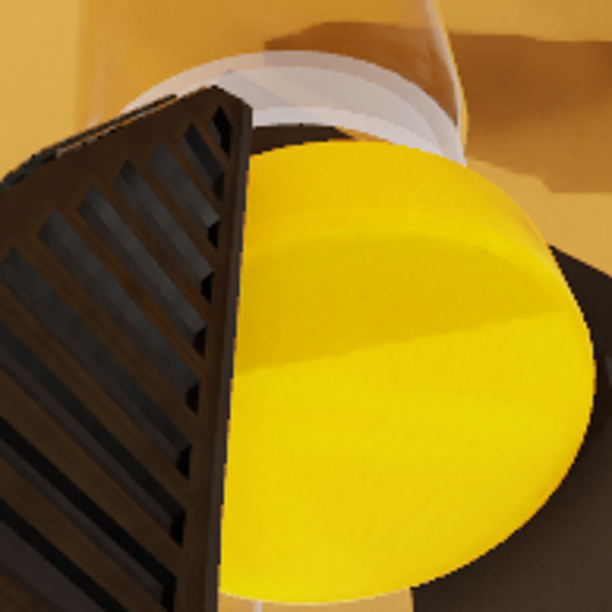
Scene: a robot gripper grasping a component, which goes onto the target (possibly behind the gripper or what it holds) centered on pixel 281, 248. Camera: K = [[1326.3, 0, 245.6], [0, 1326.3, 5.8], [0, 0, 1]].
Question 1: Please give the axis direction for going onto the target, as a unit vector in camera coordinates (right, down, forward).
[-0.06, -0.65, 0.76]

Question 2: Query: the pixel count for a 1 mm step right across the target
10.4

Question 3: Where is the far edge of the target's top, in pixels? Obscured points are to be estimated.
(296, 364)

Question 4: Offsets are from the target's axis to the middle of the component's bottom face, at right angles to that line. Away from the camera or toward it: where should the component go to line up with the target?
Toward it

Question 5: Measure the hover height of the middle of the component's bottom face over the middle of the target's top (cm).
0.91

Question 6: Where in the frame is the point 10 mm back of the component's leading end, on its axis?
(340, 415)

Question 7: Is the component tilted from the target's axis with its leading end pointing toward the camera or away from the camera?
Away

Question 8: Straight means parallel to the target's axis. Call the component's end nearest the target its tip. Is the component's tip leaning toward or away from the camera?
It's leaning away from the camera.

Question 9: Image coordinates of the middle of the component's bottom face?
(322, 337)

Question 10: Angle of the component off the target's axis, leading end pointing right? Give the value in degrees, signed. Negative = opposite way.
-4

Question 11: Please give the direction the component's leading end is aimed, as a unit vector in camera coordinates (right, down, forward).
[-0.11, -0.45, 0.89]

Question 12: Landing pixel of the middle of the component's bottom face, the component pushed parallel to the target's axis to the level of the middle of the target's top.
(312, 259)
